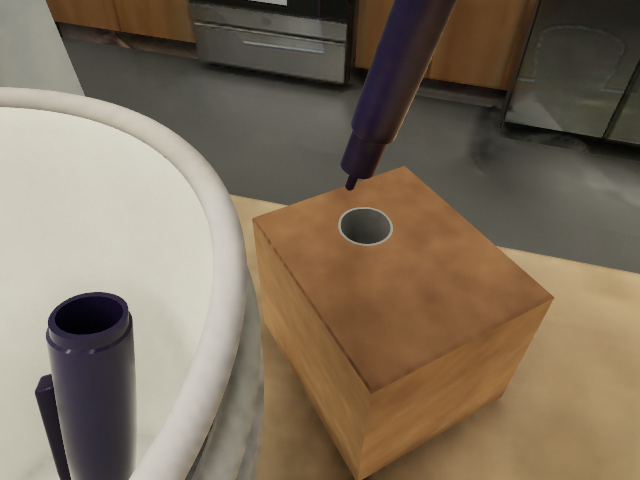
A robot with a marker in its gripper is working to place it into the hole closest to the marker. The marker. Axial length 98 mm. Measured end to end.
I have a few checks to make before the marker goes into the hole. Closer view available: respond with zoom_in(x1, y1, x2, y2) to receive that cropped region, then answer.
zoom_in(210, 0, 470, 260)
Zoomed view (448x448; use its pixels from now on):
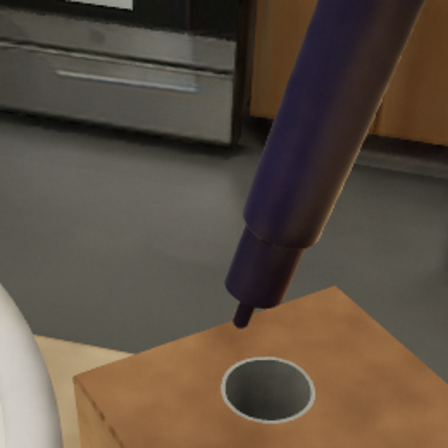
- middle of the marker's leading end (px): (238, 326)
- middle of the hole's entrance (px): (267, 388)
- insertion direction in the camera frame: [-0.01, 0.72, 0.70]
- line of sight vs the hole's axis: 47.8 deg

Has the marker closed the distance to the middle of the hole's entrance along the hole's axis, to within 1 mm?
no
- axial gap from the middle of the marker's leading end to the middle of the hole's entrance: 11.9 mm
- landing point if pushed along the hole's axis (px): (235, 383)

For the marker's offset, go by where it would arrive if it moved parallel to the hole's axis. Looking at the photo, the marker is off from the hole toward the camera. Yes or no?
No

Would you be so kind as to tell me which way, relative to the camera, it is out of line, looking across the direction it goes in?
Away from the camera

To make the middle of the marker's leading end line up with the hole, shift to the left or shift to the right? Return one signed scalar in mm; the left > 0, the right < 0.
-5.5

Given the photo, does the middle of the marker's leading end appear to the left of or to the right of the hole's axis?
left

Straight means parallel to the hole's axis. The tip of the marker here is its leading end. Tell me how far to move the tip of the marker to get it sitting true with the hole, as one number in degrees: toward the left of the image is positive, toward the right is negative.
-15.3°

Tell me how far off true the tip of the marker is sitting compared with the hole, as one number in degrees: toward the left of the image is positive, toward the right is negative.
15.3°
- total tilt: 15.4 deg
